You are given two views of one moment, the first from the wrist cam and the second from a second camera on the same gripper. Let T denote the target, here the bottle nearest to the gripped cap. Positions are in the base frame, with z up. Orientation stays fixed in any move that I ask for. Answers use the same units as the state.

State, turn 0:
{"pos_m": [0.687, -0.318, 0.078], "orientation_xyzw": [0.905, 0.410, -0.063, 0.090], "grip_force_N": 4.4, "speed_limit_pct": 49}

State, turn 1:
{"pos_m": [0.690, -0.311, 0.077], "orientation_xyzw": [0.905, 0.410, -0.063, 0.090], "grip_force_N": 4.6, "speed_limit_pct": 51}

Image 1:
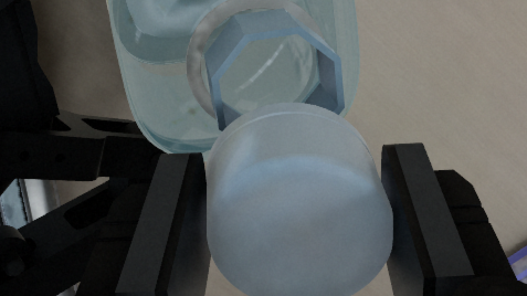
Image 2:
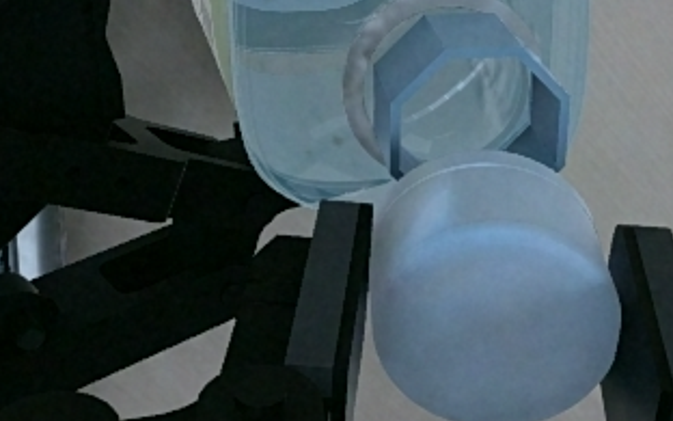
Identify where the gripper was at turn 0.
[0.687, -0.318, 0.078]

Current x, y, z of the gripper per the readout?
[0.690, -0.311, 0.077]
